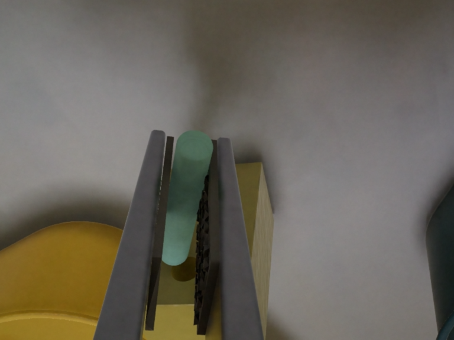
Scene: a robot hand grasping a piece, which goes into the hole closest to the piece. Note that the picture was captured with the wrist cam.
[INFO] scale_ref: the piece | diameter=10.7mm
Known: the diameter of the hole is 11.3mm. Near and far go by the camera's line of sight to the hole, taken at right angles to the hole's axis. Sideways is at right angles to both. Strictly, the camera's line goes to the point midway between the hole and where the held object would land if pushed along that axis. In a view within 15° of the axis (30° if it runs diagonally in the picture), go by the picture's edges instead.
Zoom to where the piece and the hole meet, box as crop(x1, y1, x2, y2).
crop(90, 120, 260, 290)
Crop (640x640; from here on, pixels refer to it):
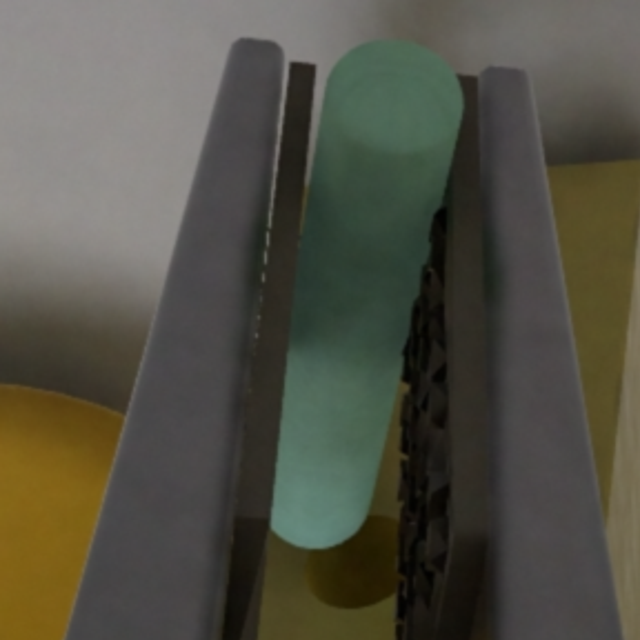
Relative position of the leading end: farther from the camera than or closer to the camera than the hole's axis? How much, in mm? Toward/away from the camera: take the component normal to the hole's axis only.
Farther, 5 mm
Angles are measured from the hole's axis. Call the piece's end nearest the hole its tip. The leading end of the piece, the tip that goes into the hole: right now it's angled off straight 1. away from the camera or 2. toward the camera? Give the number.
1
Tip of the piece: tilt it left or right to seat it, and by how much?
Right by 12°
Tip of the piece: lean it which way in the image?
Right
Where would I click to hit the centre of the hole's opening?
(361, 561)
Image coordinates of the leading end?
(314, 497)
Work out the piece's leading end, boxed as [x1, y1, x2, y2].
[259, 445, 370, 550]
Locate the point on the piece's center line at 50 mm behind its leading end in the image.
(362, 257)
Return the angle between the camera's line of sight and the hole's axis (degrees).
42°
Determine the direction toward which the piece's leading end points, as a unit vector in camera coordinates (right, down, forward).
[-0.16, 0.49, 0.86]
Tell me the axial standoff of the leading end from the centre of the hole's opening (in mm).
6 mm
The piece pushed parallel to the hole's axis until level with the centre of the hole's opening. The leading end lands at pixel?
(330, 535)
